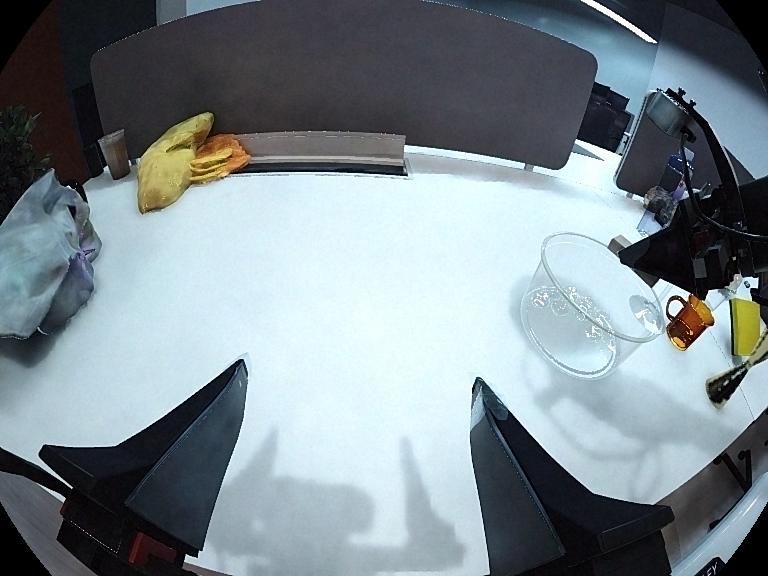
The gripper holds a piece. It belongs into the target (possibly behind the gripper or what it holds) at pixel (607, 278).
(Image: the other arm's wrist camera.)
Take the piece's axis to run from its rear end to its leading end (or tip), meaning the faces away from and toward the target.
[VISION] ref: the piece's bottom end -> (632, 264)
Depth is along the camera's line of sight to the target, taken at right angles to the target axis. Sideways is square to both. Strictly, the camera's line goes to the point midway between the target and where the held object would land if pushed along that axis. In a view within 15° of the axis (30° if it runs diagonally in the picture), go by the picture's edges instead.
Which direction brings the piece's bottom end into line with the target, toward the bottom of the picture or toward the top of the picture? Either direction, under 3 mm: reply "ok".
up
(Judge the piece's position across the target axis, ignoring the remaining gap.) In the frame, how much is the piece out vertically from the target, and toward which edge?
12.7 mm, toward the bottom edge
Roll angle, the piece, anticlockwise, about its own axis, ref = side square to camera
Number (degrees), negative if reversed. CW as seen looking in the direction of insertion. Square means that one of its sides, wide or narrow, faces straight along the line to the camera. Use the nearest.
-10
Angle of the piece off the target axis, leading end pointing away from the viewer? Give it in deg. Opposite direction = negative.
4
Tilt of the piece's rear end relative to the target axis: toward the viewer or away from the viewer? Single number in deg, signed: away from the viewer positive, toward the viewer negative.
-4
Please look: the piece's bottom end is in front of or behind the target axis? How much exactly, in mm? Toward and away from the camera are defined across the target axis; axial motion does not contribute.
Unclear from this view: probably between 35.0 mm in front and 25.0 mm in front. I'd look again from closer, or from another side.
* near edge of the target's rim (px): (583, 309)
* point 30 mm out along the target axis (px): (622, 254)
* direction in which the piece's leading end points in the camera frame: [-0.02, 0.70, 0.72]
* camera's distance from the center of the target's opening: 32.1 cm
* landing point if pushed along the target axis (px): (609, 299)
